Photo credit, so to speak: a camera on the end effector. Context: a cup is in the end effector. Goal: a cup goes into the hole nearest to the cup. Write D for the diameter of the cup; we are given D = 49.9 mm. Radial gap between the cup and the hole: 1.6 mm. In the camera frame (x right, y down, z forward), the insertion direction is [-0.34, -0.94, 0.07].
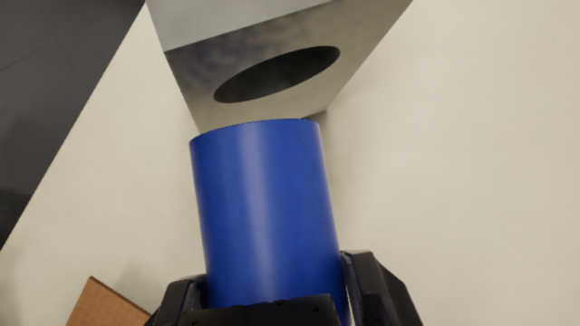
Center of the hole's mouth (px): [277, 76]
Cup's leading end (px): [254, 135]
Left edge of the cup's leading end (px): [190, 145]
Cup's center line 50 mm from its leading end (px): [274, 266]
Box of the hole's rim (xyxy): [213, 45, 340, 103]
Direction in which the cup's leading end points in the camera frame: [-0.16, -0.98, 0.12]
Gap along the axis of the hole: 19.6 mm
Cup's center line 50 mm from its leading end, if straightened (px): [299, 259]
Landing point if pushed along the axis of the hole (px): [237, 88]
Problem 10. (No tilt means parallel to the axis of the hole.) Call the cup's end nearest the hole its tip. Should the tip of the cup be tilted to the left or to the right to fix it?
The tip should be tilted to the left.
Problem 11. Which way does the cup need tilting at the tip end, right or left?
Left
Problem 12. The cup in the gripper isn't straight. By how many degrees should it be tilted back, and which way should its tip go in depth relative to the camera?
3°, tip toward the camera
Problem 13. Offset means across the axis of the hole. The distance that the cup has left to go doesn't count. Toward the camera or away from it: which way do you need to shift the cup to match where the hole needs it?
Away
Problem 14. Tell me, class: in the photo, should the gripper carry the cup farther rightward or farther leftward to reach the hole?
It should carry it farther rightward.
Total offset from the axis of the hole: 16.8 mm
